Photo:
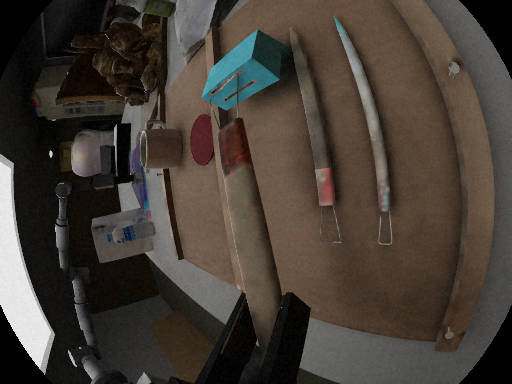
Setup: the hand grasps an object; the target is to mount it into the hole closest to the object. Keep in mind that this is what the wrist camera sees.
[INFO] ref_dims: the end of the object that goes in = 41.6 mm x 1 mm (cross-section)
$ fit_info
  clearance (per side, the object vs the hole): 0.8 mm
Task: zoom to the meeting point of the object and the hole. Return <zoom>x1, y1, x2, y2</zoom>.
<zoom>80, 0, 300, 220</zoom>
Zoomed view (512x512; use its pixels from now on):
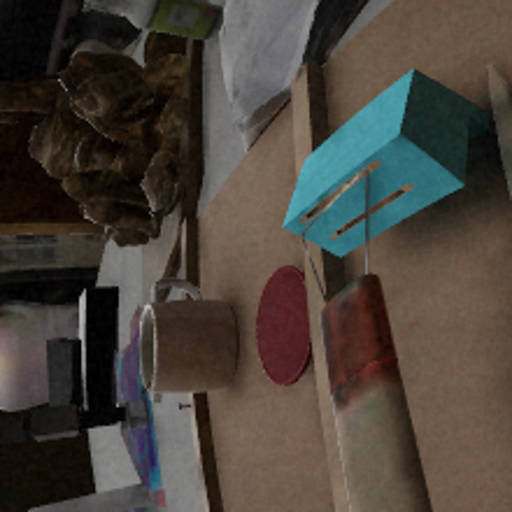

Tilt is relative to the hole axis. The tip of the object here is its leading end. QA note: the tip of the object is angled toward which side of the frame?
Left

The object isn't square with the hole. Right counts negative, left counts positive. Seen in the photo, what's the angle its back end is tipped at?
-16°

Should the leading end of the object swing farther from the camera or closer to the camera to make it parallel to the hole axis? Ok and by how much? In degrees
Closer, 11°

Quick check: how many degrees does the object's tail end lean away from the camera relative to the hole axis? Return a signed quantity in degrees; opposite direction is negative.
-11

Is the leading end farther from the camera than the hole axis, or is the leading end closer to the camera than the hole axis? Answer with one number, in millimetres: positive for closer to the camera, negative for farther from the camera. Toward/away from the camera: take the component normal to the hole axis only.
3

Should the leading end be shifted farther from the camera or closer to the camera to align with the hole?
Farther

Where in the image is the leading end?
(332, 201)

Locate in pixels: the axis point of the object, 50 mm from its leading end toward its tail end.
(349, 300)

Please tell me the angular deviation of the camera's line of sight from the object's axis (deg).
41°

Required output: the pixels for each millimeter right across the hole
2.5

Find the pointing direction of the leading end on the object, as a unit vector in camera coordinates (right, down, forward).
[-0.21, -0.94, 0.27]

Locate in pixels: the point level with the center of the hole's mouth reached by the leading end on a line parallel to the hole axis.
(335, 188)

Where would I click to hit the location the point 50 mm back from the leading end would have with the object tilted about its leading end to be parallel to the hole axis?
(304, 310)

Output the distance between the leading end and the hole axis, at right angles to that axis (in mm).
3 mm
